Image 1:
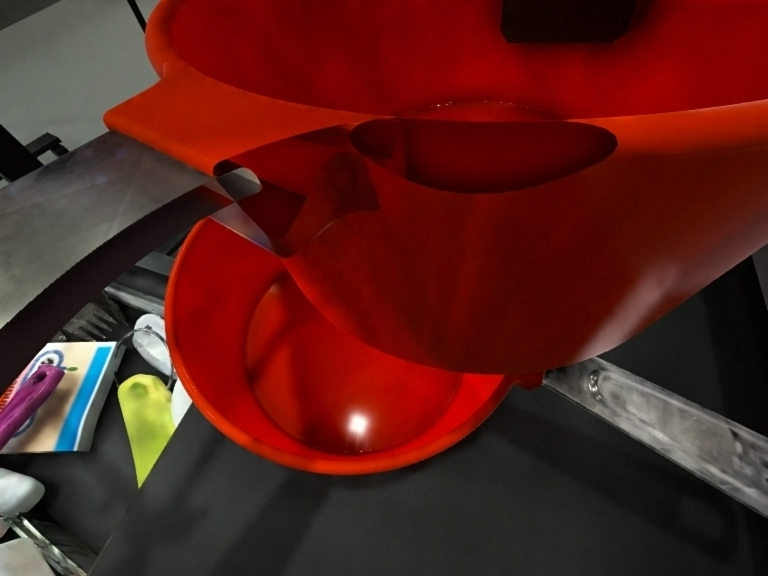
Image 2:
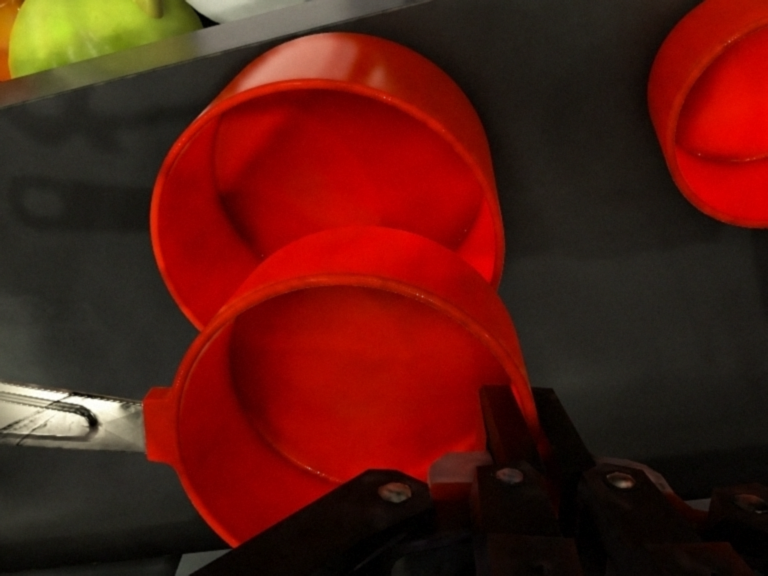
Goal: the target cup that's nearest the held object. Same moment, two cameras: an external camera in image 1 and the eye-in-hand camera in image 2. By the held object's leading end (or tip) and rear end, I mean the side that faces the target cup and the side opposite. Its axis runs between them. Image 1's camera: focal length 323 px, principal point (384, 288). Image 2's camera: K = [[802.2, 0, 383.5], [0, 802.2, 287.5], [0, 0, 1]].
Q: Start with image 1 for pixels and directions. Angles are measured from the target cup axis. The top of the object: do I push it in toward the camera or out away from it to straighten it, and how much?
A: In toward the camera, 4 degrees
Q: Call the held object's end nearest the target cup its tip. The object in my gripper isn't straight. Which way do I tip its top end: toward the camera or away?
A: Toward the camera.
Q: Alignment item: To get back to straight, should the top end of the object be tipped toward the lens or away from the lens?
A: The top end should be tipped 4° toward the lens.
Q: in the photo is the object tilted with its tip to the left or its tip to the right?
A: right
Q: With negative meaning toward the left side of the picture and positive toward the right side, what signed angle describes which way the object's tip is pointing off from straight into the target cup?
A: +10°
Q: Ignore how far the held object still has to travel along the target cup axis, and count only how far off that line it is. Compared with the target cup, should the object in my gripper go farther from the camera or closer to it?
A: It should go closer to the camera.
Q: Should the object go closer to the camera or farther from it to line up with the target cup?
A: Closer
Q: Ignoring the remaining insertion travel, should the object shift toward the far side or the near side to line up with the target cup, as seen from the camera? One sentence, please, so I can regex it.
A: It should shift toward the near side.
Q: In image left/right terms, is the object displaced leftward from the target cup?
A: No
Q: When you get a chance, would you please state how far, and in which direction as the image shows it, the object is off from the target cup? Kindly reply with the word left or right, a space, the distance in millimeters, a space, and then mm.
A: right 20.4 mm
